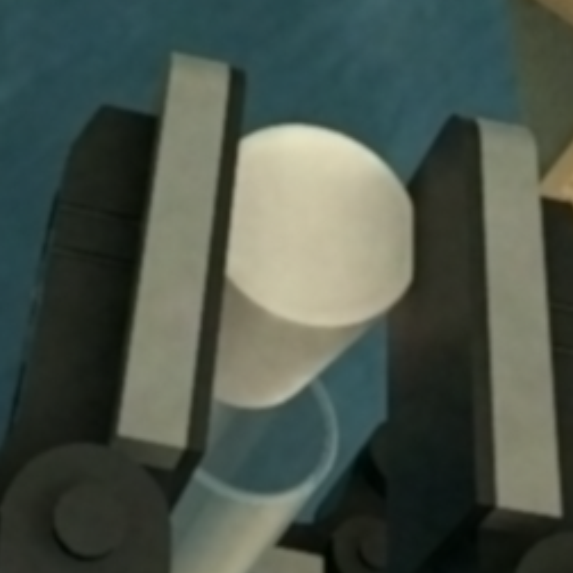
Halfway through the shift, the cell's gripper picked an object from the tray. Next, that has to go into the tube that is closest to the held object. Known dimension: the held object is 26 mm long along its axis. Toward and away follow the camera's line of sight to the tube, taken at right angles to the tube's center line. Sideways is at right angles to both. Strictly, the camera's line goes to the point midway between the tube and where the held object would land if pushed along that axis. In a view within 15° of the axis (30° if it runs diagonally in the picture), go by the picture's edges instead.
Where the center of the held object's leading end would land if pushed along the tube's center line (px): (204, 405)
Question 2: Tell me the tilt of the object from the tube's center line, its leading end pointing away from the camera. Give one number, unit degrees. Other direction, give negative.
11
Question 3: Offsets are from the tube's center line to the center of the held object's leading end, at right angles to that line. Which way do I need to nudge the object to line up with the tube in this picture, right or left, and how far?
Right, 4.5 mm
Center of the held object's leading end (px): (243, 339)
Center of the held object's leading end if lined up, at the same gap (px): (290, 347)
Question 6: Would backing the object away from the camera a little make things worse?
No
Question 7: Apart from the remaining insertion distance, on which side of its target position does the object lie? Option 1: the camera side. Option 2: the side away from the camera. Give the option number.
1
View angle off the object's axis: 28°
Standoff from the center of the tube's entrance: 12.9 mm
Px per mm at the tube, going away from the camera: 7.4
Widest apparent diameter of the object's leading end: 150 px
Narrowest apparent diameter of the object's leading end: 132 px
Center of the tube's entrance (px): (249, 411)
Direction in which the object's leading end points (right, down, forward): [-0.23, 0.60, 0.77]
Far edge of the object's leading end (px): (278, 285)
